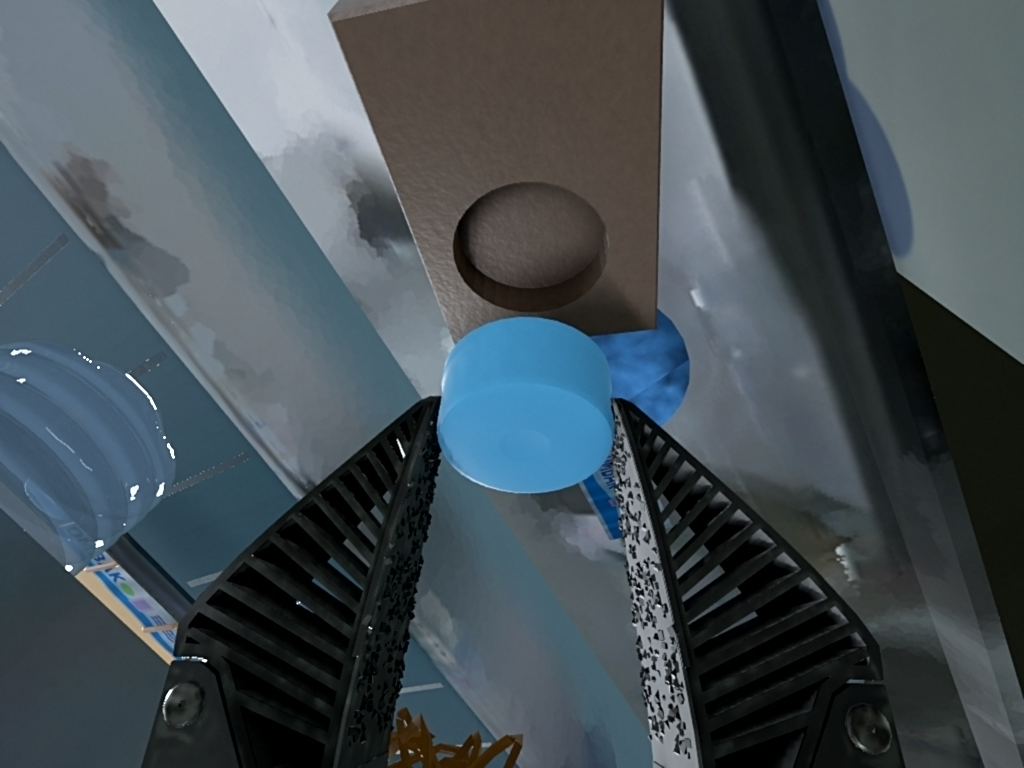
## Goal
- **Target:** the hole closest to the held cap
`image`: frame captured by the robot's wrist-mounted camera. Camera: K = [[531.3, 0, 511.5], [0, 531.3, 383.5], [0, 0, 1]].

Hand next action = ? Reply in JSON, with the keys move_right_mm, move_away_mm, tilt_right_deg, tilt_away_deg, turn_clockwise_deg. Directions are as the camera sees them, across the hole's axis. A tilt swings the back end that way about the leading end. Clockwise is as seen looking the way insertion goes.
{"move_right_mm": 0.3, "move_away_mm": -5.8, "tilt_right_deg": 0, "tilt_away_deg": 5, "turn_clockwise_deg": 0}

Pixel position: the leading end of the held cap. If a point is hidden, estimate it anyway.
(526, 383)

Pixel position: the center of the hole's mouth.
(530, 254)

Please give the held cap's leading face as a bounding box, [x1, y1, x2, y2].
[443, 317, 610, 436]

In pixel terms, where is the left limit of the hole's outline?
(452, 253)

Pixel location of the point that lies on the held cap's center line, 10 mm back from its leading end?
(525, 420)

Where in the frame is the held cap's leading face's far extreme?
(525, 436)

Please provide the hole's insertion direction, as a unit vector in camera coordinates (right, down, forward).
[0.03, -0.76, 0.65]

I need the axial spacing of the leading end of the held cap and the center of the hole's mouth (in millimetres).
35

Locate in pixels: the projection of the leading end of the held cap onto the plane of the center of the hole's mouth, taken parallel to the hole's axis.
(528, 274)

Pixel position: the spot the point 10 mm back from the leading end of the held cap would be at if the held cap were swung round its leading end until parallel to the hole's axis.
(525, 423)
